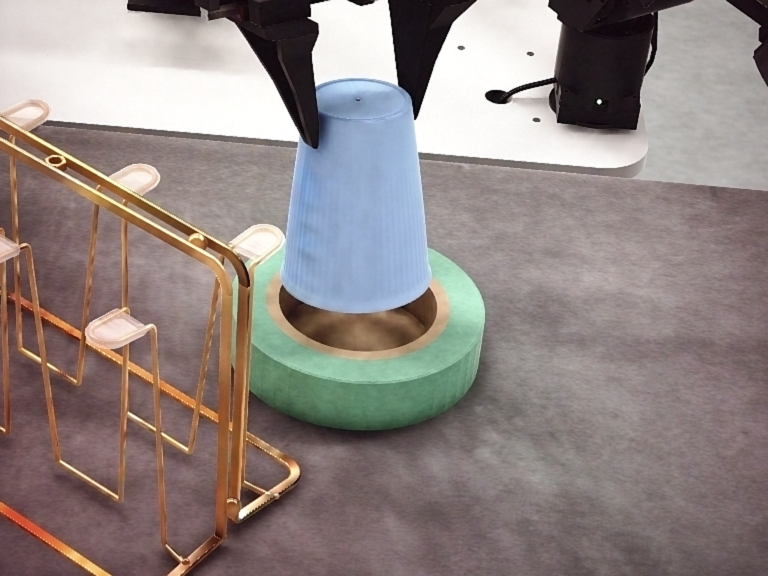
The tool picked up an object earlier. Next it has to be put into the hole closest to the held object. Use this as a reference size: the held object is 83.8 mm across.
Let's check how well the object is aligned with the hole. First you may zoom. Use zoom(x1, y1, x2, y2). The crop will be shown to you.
zoom(130, 90, 580, 540)
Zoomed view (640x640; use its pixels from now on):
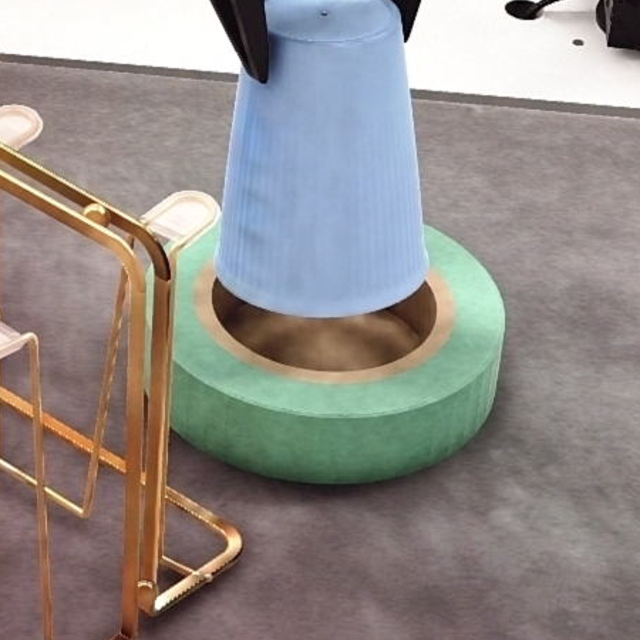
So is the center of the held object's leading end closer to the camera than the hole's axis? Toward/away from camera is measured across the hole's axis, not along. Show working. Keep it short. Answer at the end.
Leading end at (321, 263), hole at (324, 301)
Gap along the axis ≈ 15.9 mm
Pushed straight in, it lands at (317, 296)
Its miss has a component of 4.6 px farther from the camera
Scale that way ≈ 1.52 px/mm
Offset = 4.6 / 1.52 = 3.0 mm
=> No
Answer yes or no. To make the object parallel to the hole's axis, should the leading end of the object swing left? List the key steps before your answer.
Leading end at (321, 263)
50 mm back along its center line: (322, 148)
If it were straight, that would be at (331, 156)
The difference has a component of 9.9 px left
At about 2.64 px/mm, that's 9.9 / 2.64 = 3.8 mm
Its back end leans asin(3.8 / 50) = 4° that way, so its leading end points right
=> Yes
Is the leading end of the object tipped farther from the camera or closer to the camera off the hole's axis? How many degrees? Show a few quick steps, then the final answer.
Leading end at (321, 263)
50 mm back along its center line: (322, 148)
If it were straight, that would be at (331, 156)
The difference has a component of 8.0 px farther from the camera
At about 1.46 px/mm, that's 8.0 / 1.46 = 5.5 mm
Its back end leans asin(5.5 / 50) = 6° that way, so its leading end points closer to the camera
=> Closer, 6°
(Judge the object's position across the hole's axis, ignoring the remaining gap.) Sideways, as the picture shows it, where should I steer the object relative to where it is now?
Further right
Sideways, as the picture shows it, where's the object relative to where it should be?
Too far left
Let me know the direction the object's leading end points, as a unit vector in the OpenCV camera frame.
[-0.02, 0.87, 0.50]
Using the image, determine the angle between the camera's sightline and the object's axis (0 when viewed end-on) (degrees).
60°
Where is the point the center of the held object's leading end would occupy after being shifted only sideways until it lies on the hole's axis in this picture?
(327, 268)
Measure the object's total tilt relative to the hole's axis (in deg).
8°
